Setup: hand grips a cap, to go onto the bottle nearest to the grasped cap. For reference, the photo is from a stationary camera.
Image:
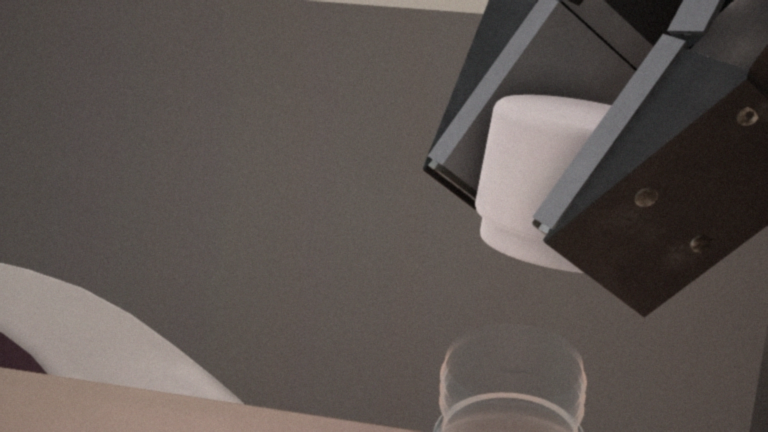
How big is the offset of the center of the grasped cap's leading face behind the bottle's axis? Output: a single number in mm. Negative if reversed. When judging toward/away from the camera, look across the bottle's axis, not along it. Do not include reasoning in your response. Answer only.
4
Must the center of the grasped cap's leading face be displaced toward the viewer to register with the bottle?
yes
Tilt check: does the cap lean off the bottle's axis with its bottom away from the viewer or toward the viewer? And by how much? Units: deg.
toward, 15°
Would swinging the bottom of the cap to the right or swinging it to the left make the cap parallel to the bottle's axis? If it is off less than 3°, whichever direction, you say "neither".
right
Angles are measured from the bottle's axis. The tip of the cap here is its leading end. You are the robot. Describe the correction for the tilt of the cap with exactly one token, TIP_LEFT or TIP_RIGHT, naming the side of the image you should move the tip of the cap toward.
TIP_RIGHT
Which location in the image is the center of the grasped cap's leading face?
(560, 247)
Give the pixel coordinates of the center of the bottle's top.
(513, 371)
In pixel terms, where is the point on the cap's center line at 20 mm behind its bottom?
(581, 138)
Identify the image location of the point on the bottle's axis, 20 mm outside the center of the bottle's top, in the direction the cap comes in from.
(519, 279)
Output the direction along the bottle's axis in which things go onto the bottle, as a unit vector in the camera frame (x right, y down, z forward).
[-0.01, 0.87, 0.49]
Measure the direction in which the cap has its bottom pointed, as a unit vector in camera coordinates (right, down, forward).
[-0.15, 0.96, 0.25]
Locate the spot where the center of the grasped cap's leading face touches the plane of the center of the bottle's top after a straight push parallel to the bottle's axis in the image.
(551, 361)
